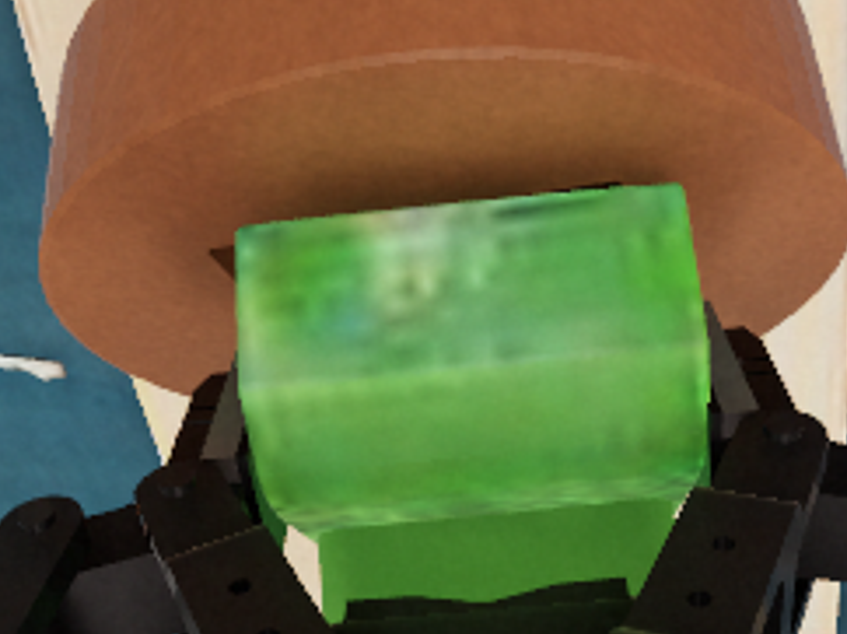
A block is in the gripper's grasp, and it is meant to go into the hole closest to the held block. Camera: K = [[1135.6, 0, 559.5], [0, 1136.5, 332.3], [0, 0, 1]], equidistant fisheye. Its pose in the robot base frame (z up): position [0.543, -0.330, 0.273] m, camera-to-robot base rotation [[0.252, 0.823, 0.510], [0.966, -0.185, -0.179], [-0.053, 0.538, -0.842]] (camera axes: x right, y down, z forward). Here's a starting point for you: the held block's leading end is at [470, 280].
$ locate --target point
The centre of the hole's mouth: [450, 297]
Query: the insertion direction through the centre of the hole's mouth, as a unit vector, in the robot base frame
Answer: [-0.59, 0.00, -0.81]
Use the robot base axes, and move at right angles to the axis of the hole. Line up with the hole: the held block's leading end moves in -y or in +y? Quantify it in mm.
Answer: 6.9 mm -y
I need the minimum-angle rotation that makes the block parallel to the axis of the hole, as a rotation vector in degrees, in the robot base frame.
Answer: [-1, -4, 0]
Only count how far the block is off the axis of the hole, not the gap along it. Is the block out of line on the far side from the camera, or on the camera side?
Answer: On the camera side, 12.7 mm.
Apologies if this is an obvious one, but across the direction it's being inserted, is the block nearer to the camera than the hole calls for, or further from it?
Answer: nearer
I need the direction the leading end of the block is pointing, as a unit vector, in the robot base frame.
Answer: [-0.64, 0.01, -0.77]
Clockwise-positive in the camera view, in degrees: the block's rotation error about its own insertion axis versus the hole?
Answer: 7.8°
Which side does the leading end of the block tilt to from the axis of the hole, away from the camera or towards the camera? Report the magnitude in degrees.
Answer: 3.8 degrees towards
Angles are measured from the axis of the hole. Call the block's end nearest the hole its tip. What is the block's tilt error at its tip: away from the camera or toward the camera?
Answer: The tip is off by 3.8° toward the camera.
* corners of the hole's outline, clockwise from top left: [205, 250], [621, 180], [647, 335], [329, 382]
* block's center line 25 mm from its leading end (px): [484, 430]
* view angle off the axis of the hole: 65.5 degrees
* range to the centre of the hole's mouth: 19.6 cm
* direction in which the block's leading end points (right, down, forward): [-0.11, -0.94, 0.31]
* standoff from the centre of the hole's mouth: 3.0 mm
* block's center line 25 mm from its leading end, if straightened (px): [483, 427]
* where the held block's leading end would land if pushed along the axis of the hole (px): [469, 263]
